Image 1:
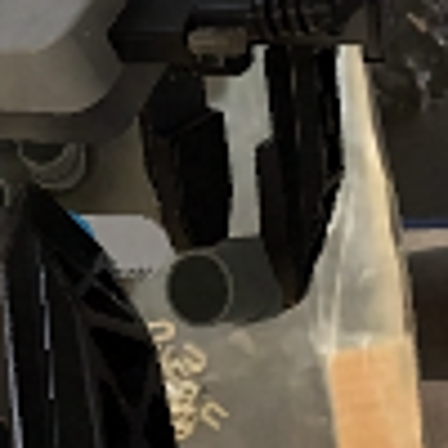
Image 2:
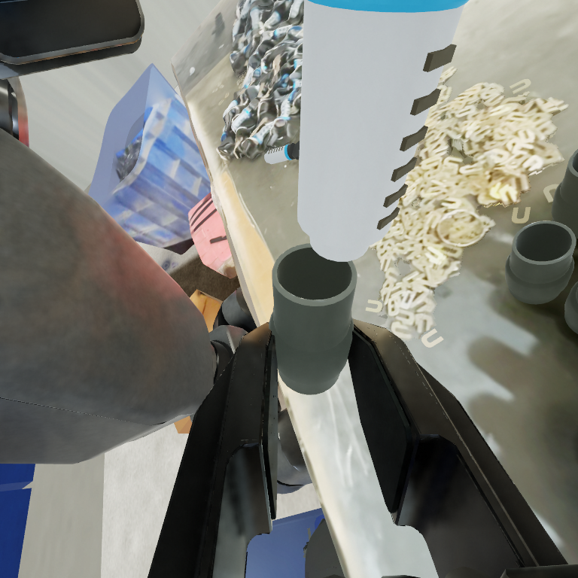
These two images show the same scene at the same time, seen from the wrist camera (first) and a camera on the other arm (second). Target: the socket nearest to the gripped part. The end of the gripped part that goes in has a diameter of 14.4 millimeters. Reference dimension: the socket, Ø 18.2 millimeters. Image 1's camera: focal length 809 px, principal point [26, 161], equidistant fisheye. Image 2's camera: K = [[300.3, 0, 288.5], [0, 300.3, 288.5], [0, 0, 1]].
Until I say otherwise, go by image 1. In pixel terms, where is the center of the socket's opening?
[196, 289]
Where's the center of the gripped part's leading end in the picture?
[152, 247]
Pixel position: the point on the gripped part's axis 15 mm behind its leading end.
[113, 248]
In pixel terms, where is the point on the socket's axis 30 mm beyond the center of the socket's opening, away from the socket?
[129, 303]
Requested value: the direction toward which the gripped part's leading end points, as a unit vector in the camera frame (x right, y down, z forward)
[0.71, 0.07, 0.70]
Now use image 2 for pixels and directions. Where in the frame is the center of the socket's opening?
[314, 270]
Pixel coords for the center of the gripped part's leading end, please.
[338, 240]
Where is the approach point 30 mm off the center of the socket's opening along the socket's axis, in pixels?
[319, 144]
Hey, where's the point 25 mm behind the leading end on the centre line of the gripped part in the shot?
[370, 62]
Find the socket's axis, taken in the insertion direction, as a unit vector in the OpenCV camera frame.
[0.03, 0.67, 0.74]
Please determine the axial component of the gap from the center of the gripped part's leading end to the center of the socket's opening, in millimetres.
19 mm
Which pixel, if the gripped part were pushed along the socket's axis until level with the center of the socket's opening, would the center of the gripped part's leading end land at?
[331, 308]
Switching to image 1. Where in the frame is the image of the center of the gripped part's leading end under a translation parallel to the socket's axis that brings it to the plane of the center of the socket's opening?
[193, 242]
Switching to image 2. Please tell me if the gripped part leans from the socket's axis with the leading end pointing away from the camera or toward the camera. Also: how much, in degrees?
away, 2°
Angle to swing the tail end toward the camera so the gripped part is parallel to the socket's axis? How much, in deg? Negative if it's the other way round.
-2
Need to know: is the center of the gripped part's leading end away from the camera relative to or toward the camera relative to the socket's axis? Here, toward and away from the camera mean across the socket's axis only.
toward
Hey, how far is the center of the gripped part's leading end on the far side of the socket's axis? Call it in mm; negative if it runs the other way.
-11
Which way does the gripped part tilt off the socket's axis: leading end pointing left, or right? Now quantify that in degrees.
left, 3°
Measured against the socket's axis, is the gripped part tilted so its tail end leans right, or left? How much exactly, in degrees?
right, 3°
